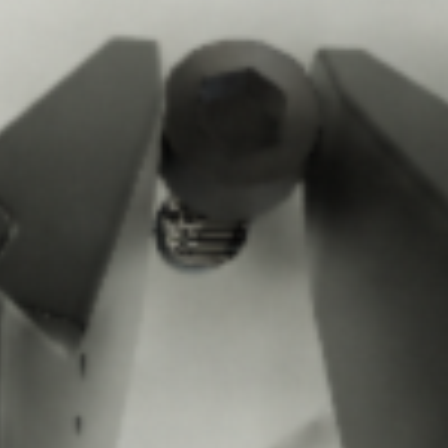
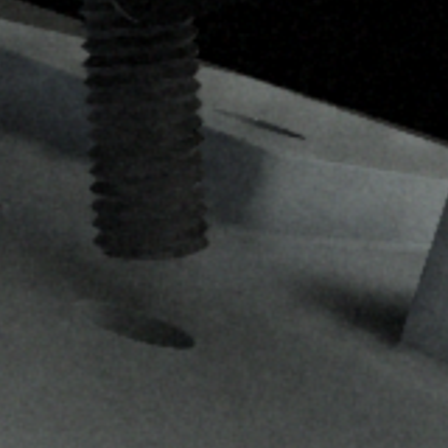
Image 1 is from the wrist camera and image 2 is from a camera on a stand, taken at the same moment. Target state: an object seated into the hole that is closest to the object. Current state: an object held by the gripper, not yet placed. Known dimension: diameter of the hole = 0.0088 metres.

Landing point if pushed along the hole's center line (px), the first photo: (200, 225)
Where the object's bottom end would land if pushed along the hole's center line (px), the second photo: (127, 320)
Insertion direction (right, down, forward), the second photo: [-0.30, 0.95, 0.09]
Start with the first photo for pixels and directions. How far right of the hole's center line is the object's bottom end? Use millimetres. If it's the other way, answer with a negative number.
0.2
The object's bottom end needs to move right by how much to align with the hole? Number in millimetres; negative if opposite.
-0.2
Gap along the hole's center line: 5.7 mm
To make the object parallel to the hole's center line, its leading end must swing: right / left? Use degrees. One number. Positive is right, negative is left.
2
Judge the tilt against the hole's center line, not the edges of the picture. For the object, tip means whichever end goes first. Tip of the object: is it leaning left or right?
Left.
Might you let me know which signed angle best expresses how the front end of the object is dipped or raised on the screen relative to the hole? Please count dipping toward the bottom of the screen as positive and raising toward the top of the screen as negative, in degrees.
+21°
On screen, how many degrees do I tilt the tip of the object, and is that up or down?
21°, up
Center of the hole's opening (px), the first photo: (198, 230)
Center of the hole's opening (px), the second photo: (134, 322)
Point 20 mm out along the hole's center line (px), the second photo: (218, 58)
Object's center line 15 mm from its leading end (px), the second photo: (139, 38)
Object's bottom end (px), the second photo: (151, 245)
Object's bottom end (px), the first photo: (205, 226)
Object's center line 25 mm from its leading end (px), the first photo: (237, 125)
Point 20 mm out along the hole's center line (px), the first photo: (215, 238)
